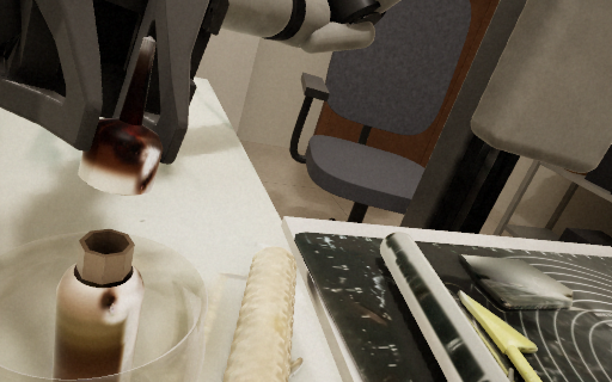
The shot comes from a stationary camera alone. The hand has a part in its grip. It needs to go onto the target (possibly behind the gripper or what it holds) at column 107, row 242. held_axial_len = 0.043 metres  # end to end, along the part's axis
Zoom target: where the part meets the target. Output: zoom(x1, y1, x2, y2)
zoom(0, 0, 320, 320)
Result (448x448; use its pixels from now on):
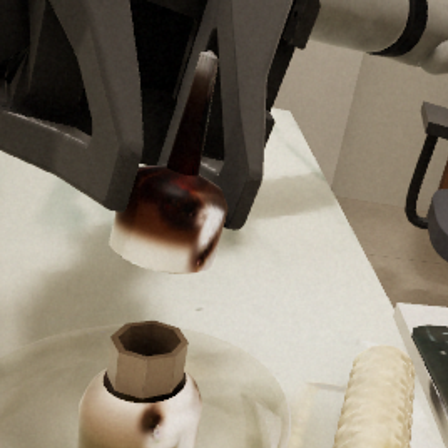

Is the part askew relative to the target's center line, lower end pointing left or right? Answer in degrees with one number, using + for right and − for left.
-5

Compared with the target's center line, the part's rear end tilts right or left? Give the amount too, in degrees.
right, 5°

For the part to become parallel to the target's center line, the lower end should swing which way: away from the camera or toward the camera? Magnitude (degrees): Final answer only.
away, 7°

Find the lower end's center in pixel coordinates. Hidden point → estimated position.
(162, 257)

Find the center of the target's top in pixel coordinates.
(150, 339)

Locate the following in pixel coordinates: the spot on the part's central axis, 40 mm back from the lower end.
(207, 67)

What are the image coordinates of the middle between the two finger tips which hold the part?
(189, 194)

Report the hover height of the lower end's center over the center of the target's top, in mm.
20.9 mm

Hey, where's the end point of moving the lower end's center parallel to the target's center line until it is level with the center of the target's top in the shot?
(151, 339)

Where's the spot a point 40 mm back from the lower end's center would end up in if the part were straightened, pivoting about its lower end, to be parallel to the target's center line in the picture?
(187, 65)
